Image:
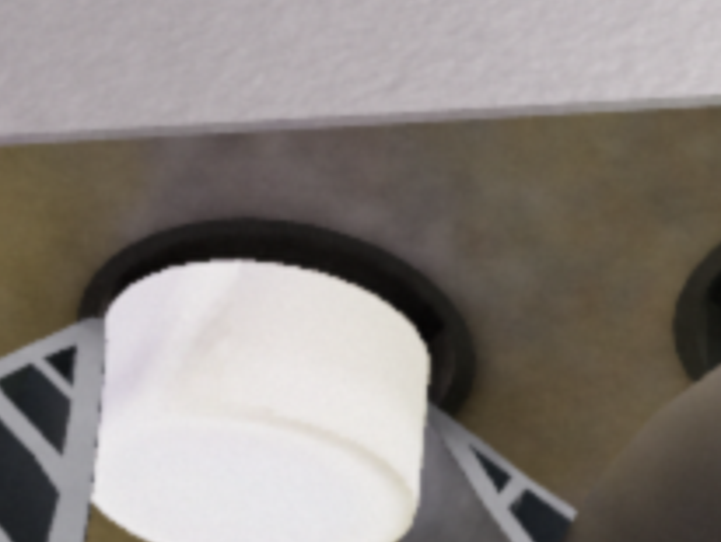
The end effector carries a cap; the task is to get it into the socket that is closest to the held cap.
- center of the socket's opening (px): (274, 350)
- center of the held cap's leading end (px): (266, 343)
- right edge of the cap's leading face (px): (428, 367)
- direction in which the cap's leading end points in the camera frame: [0.12, -0.74, 0.66]
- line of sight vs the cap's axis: 60.6 deg
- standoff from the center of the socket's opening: 1.9 mm
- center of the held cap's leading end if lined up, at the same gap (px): (272, 368)
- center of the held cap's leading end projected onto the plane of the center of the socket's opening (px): (269, 325)
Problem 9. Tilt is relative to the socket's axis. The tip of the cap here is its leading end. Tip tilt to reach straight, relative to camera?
7.4° away from the camera.
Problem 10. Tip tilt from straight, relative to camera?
7.4° toward the camera.
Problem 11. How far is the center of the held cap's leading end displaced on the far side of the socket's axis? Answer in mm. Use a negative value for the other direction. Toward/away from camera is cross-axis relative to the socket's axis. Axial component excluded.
-3.3
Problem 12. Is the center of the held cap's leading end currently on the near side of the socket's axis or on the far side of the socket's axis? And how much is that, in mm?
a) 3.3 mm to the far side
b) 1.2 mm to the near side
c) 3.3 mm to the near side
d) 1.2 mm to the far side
c
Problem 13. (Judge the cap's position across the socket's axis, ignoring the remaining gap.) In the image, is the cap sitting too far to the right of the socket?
No
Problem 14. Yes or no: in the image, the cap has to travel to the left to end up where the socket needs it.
No
